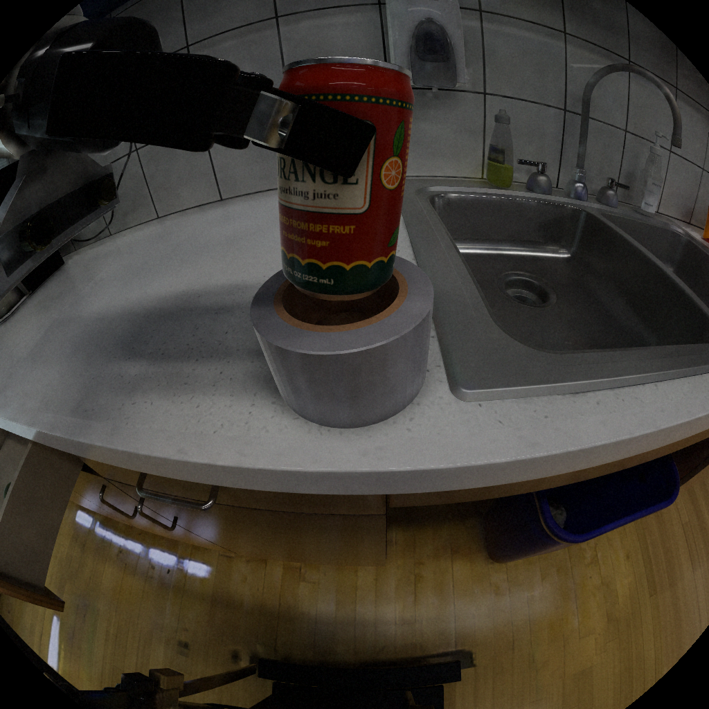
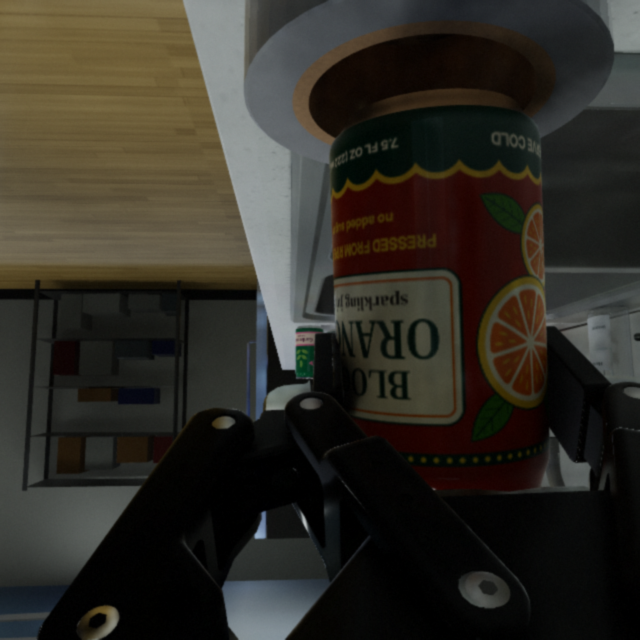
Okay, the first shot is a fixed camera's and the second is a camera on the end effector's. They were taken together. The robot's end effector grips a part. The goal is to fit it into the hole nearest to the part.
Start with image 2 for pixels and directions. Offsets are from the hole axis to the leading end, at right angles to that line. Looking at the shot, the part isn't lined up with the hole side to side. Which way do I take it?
Left
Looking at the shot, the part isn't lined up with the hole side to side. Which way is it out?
Right
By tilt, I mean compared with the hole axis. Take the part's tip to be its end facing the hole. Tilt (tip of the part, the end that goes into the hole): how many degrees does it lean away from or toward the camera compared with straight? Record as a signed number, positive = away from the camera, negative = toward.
-8°
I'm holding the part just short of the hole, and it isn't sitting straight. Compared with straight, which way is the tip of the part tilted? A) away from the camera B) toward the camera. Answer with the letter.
B
